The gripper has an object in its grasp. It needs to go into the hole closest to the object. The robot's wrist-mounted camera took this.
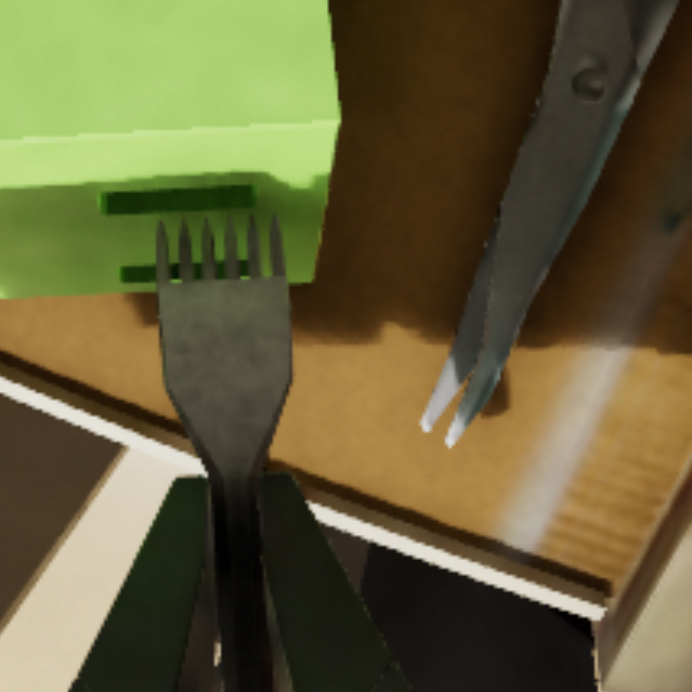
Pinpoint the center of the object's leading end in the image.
(217,217)
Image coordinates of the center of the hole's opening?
(177,200)
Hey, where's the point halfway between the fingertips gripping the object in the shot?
(229,498)
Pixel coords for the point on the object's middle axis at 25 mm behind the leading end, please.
(230,412)
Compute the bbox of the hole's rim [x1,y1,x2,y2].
[95, 184, 257, 216]
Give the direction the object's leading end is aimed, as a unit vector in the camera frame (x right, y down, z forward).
[-0.06, -0.99, 0.08]
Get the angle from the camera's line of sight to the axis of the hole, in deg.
67 degrees
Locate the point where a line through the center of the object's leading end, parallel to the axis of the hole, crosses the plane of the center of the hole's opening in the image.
(216,196)
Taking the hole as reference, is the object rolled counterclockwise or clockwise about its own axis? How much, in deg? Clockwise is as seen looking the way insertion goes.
clockwise, 3 degrees
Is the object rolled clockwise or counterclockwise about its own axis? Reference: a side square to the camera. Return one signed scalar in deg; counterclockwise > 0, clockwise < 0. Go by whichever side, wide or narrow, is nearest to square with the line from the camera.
-3
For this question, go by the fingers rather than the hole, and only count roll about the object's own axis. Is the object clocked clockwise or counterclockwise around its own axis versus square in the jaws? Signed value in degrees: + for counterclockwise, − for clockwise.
-5
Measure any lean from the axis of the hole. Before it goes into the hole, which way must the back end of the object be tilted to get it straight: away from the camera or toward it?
The back end must be tilted 18° toward the camera.
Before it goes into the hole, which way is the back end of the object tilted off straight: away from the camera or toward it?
The back end is tilted 18° away from the camera.
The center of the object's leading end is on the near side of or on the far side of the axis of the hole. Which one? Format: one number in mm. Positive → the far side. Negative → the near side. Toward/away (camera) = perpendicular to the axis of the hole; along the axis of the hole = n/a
-0.6
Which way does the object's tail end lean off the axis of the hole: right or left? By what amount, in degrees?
right, 1 degree
